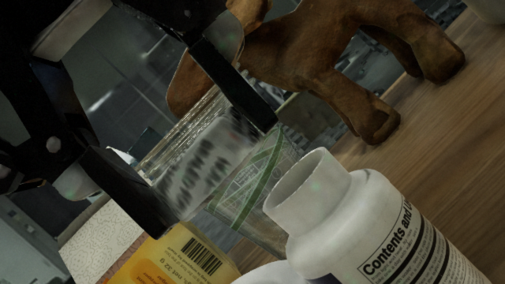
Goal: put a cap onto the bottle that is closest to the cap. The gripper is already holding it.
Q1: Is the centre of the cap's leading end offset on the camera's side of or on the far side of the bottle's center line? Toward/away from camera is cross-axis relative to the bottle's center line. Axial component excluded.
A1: camera's side
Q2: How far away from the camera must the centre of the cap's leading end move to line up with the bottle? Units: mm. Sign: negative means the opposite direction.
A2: +6.2
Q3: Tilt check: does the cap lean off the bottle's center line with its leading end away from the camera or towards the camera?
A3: towards
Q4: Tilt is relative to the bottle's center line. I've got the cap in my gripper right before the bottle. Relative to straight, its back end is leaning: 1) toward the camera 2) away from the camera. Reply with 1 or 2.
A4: 2
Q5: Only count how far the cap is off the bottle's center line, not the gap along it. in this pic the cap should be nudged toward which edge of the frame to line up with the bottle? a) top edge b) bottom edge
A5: a
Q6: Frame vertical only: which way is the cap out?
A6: Toward the bottom
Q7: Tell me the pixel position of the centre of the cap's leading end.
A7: (225, 181)
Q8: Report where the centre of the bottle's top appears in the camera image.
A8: (293, 178)
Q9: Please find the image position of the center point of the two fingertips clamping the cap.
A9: (226, 182)
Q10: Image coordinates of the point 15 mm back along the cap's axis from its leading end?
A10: (193, 150)
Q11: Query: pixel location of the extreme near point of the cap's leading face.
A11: (226, 186)
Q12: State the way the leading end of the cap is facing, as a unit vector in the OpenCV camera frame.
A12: [0.71, 0.70, 0.03]
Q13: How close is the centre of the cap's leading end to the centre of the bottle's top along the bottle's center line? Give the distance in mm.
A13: 17.5 mm
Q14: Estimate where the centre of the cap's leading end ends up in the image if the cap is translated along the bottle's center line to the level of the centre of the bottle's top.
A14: (263, 216)
